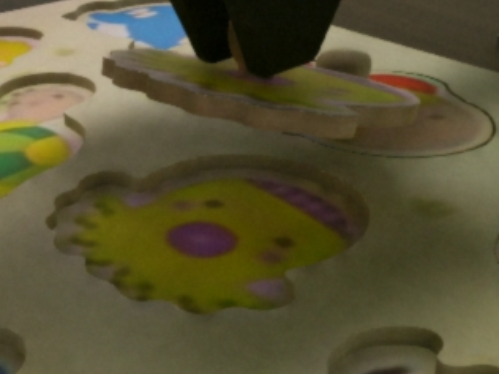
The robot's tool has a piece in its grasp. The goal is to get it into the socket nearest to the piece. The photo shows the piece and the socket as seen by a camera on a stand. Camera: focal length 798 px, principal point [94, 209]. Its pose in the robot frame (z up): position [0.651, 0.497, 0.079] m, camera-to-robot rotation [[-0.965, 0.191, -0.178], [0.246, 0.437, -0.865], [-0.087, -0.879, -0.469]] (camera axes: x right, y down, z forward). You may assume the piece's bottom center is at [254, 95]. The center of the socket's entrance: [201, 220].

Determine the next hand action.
Swing the piece's tail end 10 degrees left and 10 degrees closer to the camera, pivoting on its bottom. Shift the piece 10 mm left and 14 mm closer to the camera. Then push it straight in.
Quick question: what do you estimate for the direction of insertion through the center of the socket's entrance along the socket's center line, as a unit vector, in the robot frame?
[0.00, 0.00, -1.00]
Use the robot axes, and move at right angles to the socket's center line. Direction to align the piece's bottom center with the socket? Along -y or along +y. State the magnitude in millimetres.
9 mm +y
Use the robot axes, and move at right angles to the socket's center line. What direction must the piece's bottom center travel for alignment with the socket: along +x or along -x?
+x
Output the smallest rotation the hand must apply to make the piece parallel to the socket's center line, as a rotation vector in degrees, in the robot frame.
[-6, 14, 0]
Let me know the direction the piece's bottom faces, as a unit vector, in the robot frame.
[0.23, 0.10, -0.97]
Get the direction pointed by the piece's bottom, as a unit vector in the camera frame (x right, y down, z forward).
[-0.12, 0.94, 0.33]
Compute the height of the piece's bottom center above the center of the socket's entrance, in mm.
19
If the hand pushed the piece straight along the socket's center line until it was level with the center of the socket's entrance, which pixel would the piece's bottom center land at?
[253, 186]
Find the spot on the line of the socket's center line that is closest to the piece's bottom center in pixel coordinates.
[198, 125]
